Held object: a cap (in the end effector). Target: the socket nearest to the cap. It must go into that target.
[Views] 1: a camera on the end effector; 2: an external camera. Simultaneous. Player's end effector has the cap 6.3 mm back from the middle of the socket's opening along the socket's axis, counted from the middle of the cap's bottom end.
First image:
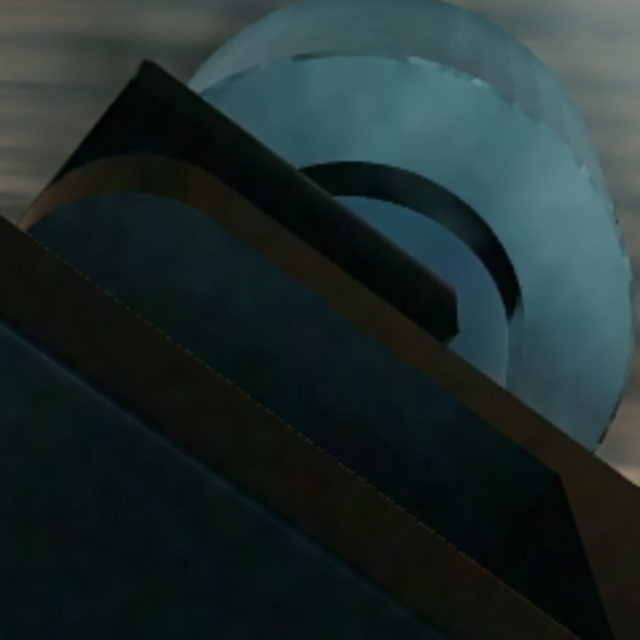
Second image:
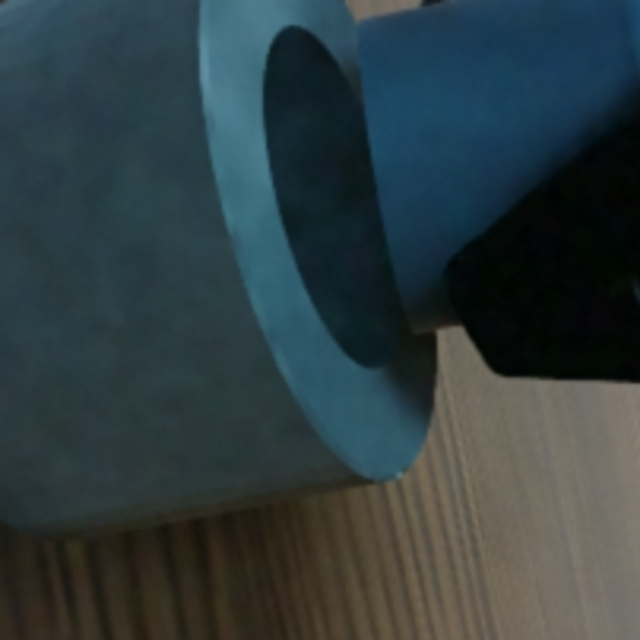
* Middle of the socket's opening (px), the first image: [353, 325]
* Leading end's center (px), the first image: [352, 331]
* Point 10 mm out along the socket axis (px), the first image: [346, 361]
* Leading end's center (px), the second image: [389, 178]
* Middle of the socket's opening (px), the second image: [339, 198]
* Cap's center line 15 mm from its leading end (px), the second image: [537, 149]
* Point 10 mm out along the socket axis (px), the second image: [429, 173]
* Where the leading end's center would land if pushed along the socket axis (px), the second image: [332, 194]
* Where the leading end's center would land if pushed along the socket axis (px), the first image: [356, 310]

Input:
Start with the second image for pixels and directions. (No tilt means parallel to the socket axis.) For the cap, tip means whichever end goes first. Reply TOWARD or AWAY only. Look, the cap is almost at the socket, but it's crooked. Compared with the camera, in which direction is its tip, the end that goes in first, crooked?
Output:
TOWARD

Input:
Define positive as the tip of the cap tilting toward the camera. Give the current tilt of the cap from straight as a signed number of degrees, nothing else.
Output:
12

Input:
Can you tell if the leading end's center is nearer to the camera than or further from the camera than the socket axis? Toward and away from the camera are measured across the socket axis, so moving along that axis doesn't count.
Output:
Nearer

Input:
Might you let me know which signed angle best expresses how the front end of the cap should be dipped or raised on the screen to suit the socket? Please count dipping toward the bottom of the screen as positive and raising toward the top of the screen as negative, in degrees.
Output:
+5°

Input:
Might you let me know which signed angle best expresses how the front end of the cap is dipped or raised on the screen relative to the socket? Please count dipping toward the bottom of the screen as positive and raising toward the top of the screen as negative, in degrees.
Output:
-5°

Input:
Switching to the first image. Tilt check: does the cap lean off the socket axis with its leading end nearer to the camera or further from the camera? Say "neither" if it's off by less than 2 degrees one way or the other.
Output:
Nearer

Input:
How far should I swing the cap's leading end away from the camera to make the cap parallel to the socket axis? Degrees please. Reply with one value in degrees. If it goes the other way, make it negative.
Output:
12
